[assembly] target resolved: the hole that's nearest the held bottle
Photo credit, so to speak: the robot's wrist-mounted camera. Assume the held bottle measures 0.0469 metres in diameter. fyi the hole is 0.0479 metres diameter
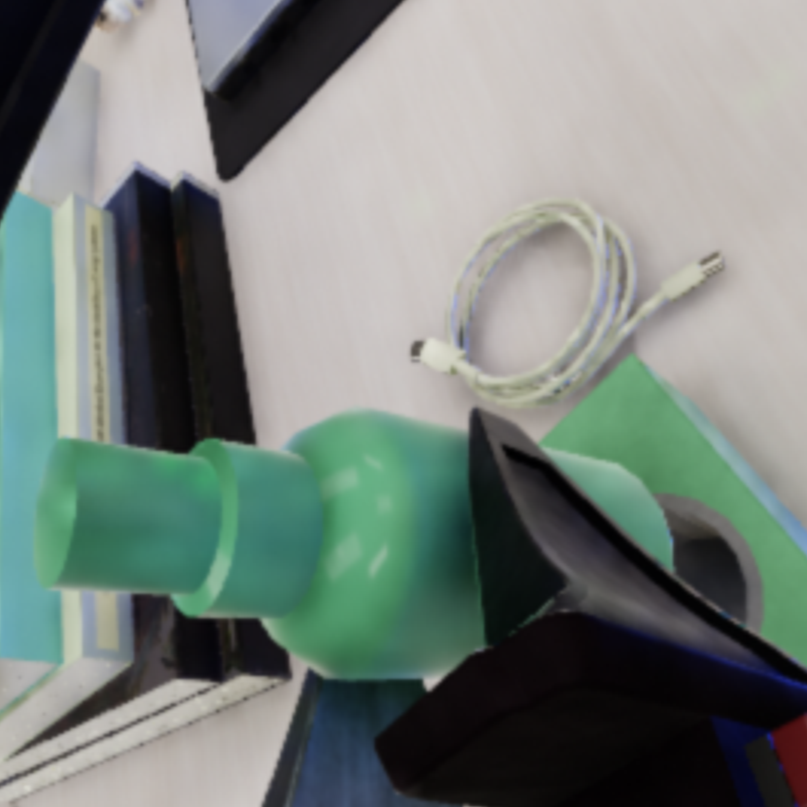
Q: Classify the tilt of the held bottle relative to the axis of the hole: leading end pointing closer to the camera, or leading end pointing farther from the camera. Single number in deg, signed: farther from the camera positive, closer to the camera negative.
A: -9
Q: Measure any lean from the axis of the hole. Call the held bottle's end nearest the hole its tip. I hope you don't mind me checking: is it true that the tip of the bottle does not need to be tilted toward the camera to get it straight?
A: Yes
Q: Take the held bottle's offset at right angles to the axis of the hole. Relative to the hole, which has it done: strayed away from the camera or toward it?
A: away
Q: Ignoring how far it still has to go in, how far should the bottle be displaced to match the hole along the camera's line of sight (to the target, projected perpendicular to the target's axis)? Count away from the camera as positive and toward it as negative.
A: -3.7 mm
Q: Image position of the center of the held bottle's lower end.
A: (588, 566)
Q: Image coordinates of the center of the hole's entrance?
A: (647, 603)
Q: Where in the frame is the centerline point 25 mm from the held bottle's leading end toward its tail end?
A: (507, 558)
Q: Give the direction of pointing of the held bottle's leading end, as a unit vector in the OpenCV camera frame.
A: [0.77, 0.11, 0.62]
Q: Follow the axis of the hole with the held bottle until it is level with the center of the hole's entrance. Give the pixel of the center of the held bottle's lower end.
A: (638, 584)
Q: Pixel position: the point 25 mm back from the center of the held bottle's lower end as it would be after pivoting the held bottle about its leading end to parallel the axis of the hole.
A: (525, 544)
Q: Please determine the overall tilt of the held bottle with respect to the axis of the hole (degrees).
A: 12
